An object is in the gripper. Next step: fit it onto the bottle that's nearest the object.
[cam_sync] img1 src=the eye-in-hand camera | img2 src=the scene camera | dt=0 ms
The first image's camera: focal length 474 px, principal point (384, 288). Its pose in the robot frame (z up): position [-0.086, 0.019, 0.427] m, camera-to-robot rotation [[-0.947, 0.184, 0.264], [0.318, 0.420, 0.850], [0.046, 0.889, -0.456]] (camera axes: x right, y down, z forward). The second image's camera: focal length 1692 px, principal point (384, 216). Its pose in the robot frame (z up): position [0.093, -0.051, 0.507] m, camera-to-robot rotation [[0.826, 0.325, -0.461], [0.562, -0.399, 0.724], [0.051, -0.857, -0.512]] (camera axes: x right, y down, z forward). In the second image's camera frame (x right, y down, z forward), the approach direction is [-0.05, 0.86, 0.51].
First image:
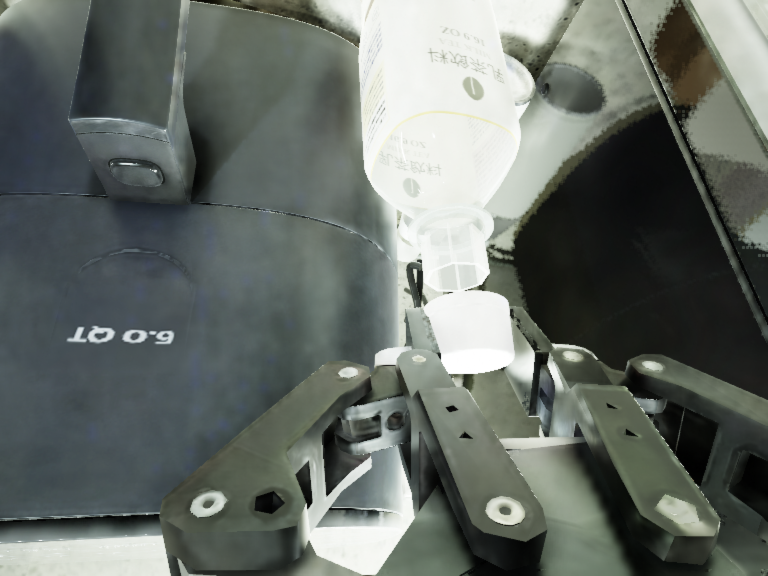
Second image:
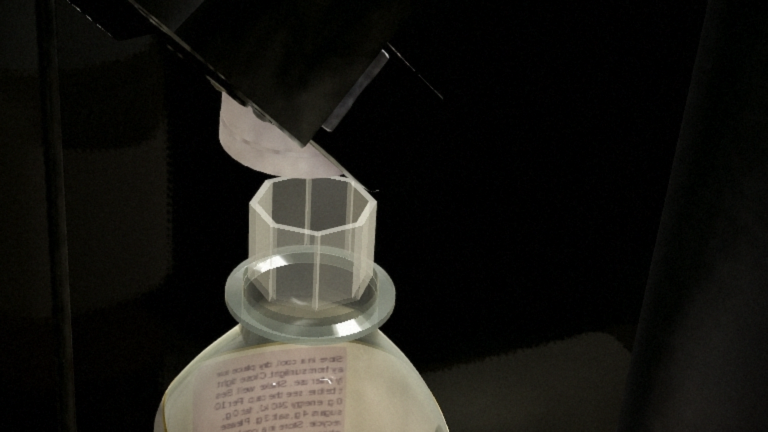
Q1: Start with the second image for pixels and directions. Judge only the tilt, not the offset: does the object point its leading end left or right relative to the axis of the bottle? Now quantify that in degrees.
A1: left, 2°
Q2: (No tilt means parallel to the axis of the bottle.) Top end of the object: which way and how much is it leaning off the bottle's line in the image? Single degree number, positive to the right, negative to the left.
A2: 2°
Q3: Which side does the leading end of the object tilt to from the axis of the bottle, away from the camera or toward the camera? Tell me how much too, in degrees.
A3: 0°
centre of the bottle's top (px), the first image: (456, 277)
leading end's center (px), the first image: (465, 308)
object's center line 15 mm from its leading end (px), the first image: (469, 349)
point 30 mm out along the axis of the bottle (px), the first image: (466, 356)
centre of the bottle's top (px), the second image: (313, 201)
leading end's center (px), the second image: (298, 139)
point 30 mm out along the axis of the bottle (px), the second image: (318, 57)
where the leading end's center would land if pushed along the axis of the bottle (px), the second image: (297, 203)
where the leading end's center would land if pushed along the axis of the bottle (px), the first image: (460, 273)
